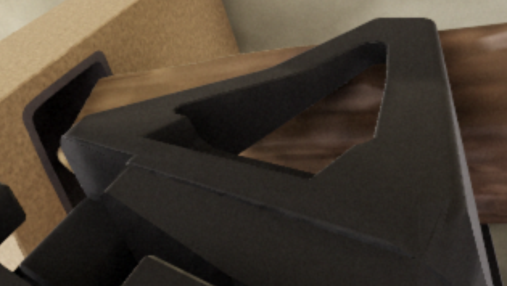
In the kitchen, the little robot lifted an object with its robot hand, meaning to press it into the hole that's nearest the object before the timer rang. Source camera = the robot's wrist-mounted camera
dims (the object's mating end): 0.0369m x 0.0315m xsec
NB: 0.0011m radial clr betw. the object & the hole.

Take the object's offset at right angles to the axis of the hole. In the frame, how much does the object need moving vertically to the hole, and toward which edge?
3.5 mm, toward the top edge
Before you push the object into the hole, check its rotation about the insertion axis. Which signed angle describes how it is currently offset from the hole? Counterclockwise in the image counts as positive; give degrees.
+18°
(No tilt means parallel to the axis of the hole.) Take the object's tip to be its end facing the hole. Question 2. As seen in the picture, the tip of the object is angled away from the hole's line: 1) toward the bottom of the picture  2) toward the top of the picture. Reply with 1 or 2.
1
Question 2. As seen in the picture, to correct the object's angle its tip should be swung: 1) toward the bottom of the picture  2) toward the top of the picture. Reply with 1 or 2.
2
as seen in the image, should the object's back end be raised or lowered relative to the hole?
it should be lowered.
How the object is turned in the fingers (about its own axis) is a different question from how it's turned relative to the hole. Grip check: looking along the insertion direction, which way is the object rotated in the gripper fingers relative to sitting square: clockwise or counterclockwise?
Counterclockwise
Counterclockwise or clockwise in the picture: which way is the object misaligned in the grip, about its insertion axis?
counterclockwise
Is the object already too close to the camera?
No
